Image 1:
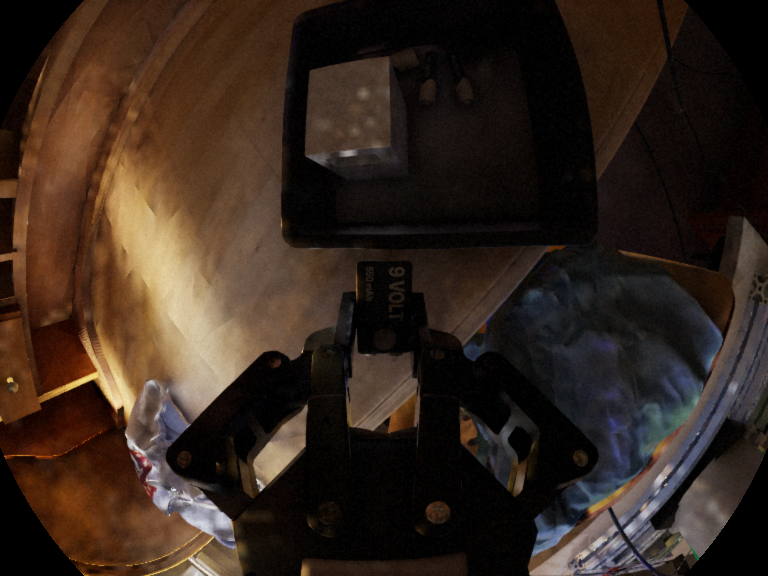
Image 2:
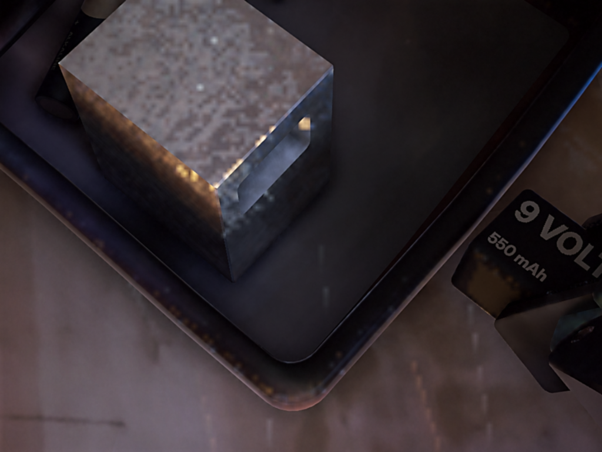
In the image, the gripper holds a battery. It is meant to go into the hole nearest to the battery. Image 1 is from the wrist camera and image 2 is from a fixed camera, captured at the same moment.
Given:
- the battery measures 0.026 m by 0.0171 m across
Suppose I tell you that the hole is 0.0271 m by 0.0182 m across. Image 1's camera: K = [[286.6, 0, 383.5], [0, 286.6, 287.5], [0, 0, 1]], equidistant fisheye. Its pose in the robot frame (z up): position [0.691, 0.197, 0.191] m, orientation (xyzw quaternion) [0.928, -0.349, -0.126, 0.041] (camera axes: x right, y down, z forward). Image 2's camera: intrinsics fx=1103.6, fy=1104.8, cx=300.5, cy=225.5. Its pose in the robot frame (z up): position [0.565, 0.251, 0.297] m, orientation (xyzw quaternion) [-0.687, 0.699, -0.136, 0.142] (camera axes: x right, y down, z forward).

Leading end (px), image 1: (383, 260)
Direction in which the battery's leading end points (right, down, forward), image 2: [-0.75, -0.60, 0.28]
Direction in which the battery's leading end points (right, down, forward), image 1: [0.01, -0.99, -0.15]
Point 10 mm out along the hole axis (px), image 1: (354, 178)
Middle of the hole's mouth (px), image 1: (354, 160)
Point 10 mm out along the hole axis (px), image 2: (305, 188)
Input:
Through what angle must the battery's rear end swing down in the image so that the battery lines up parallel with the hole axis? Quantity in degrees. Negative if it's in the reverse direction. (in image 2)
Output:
0
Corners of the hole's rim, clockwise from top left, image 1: (324, 159), (375, 153), (383, 163), (336, 167)
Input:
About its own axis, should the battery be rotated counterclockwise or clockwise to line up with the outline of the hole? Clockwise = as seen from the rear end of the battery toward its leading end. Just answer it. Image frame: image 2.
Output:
Counterclockwise
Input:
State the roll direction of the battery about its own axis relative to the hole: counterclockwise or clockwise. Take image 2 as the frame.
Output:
Clockwise
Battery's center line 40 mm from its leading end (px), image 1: (382, 339)
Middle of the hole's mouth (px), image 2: (275, 164)
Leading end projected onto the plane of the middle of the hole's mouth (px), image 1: (382, 154)
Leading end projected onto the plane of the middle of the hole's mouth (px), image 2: (317, 106)
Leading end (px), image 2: (487, 233)
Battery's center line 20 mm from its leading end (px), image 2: (556, 286)
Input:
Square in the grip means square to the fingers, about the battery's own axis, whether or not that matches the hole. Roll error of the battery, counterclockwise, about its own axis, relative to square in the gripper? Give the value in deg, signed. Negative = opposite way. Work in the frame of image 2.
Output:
-6
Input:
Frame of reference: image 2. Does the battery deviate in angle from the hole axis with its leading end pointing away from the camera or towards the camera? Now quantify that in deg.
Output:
Away, 1°
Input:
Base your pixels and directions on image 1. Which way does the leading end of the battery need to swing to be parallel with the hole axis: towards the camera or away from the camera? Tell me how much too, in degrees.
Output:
Towards, 1°
